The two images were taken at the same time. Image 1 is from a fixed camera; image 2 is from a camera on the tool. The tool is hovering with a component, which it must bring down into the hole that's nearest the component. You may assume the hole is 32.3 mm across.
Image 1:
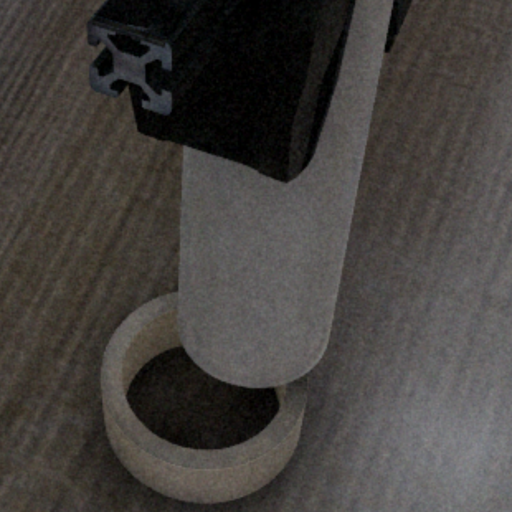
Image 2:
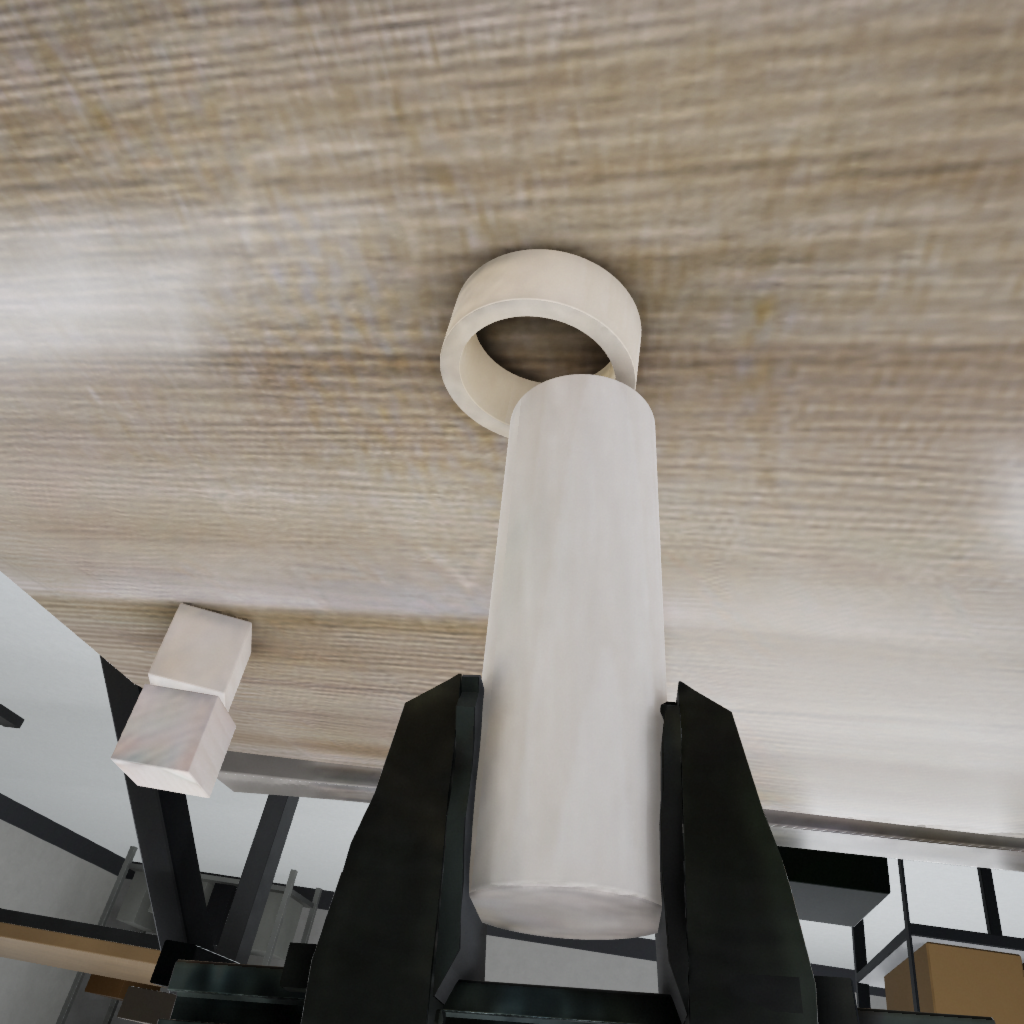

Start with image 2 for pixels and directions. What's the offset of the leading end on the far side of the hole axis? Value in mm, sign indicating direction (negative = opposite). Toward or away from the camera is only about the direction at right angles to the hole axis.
3.7

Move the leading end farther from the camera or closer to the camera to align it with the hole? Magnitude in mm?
3.7 mm closer

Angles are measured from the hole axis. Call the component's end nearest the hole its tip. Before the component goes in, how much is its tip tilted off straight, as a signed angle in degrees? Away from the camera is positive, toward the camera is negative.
+2°

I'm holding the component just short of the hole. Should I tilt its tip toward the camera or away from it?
Toward the camera.

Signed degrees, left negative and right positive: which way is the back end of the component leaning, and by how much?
+5°

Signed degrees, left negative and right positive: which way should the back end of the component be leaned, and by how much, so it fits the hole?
-5°
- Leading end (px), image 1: (252, 326)
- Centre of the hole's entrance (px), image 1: (203, 374)
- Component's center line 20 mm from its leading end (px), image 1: (259, 261)
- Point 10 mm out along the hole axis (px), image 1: (205, 349)
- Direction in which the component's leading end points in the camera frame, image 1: [0.06, 0.67, 0.74]
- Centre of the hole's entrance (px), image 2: (536, 379)
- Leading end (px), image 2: (582, 427)
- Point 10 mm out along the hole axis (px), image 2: (529, 414)
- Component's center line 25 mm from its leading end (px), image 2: (578, 523)
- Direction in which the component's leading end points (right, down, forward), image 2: [0.08, -0.78, 0.62]
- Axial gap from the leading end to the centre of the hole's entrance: 7.5 mm
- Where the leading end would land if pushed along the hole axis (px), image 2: (586, 401)
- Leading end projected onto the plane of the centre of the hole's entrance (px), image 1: (250, 345)
